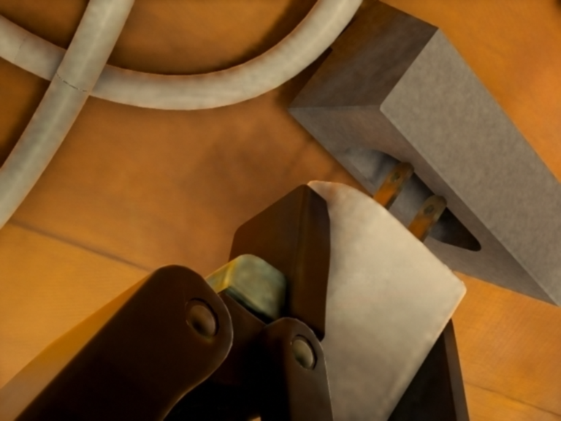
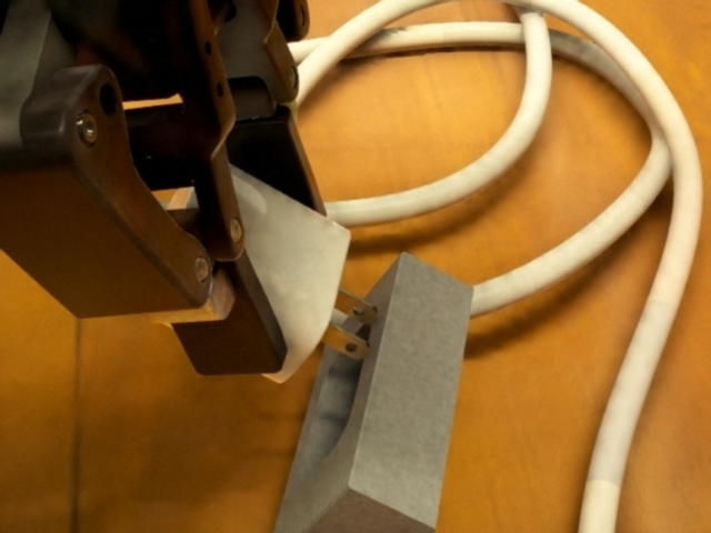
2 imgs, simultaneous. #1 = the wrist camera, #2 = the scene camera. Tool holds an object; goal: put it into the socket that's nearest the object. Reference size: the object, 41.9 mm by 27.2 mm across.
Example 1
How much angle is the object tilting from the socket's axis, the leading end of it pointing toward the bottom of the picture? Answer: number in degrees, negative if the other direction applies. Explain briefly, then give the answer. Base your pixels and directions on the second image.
Leading end at (370, 335)
30 mm back along its center line: (267, 279)
If it were straight, that would be at (265, 281)
The difference has a component of 2.1 px toward the top of the picture
At about 4.08 px/mm, that's 2.1 / 4.08 = 0.5 mm
Its back end leans asin(0.5 / 30) = 1° that way, so its leading end points toward the bottom of the picture
=> +1
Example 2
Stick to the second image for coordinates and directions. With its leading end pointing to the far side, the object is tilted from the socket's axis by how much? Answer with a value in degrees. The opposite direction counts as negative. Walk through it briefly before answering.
Leading end at (370, 335)
30 mm back along its center line: (267, 279)
If it were straight, that would be at (265, 281)
The difference has a component of 0.8 px to the near side
At about 0.64 px/mm, that's 0.8 / 0.64 = 1.2 mm
Its back end leans asin(1.2 / 30) = 2° that way, so its leading end points to the far side
=> +2
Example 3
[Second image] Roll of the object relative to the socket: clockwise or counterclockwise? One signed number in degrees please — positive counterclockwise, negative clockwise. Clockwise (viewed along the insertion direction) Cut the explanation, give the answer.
+1
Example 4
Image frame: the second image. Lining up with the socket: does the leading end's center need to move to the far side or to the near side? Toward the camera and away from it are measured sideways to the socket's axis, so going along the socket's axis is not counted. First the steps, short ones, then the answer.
The second image: leading end at (370, 335), socket at (335, 399)
The first image: leading end at (424, 180), socket at (412, 200)
Let g be the gap along the axis, d the offset away from the second image's camera, and s the offset downward in the second image
s ≈ -18.3 mm
In the second image it looks -0.8 mm out along the axis: 0.97 g + 0.24 d + 0.01 s = -0.8
In the first image it looks -0.4 mm across the axis (right is positive): -0.98 d + 0.22 s = -0.4
Solving: g = 0.3 mm, d = -3.7 mm
=> far side
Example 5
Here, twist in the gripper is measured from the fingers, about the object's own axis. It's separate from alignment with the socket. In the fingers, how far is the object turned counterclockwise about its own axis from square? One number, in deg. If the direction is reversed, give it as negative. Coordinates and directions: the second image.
+2
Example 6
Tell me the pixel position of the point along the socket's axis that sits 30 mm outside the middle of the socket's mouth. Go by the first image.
(346, 291)
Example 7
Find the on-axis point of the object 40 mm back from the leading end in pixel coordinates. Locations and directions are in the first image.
(329, 323)
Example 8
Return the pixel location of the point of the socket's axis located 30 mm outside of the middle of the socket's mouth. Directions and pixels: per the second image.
(230, 347)
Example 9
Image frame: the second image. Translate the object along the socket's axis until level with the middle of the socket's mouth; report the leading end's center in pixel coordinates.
(371, 335)
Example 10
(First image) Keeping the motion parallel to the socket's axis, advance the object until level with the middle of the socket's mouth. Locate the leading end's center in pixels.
(424, 179)
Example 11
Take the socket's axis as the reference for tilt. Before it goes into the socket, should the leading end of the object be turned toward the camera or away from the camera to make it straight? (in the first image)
toward
